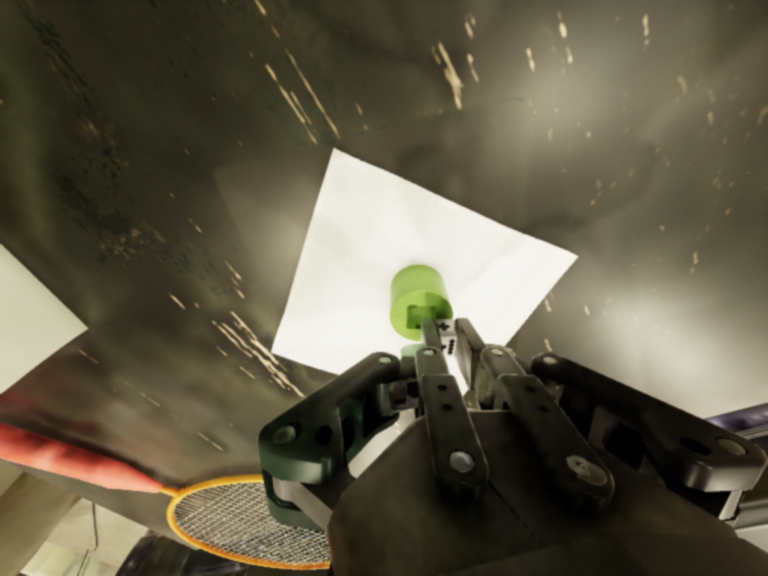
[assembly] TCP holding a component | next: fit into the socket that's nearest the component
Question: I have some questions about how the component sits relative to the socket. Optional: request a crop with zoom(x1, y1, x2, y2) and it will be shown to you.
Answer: zoom(380, 260, 490, 370)
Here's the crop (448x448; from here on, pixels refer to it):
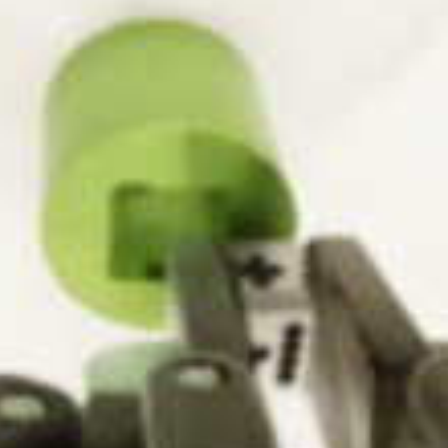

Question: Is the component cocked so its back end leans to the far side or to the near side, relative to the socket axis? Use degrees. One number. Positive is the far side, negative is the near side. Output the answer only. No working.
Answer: 0

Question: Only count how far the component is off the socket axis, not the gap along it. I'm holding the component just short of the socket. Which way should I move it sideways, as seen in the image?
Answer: Left.

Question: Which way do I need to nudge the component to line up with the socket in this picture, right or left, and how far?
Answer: Left, 10 mm

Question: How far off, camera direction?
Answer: 8 mm too far from the camera.

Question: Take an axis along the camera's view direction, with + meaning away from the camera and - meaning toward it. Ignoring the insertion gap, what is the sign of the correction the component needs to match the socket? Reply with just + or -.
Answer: -

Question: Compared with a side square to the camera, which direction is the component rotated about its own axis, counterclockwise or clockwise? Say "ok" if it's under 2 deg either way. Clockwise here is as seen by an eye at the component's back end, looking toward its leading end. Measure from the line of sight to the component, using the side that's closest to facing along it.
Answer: clockwise
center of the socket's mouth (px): (168, 235)
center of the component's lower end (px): (244, 280)
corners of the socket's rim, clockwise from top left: (112, 184), (233, 187), (221, 283), (106, 280)
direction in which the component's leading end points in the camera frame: [0.02, -0.51, 0.86]
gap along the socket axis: 3 mm
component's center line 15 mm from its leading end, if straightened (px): (259, 350)
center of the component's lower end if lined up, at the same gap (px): (169, 246)
